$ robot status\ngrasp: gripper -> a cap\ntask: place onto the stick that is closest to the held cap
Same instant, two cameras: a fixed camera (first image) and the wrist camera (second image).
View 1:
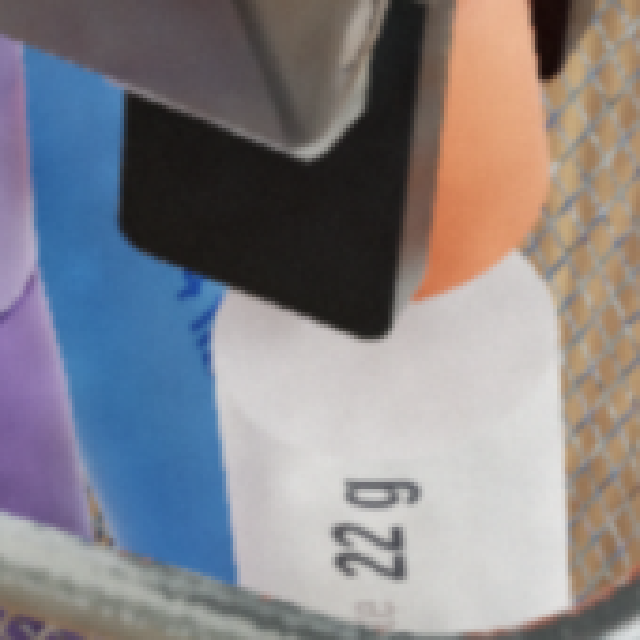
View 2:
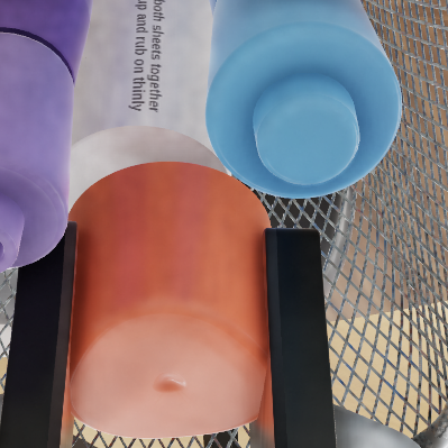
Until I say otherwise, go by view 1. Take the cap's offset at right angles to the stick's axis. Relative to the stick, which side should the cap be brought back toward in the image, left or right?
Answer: Right
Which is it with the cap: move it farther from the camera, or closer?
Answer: Move it closer to the camera, 5 mm.
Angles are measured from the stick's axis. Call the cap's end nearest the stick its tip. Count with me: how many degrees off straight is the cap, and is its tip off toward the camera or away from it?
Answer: 2 degrees, toward the camera.
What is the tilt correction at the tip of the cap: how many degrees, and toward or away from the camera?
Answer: 2° away from the camera
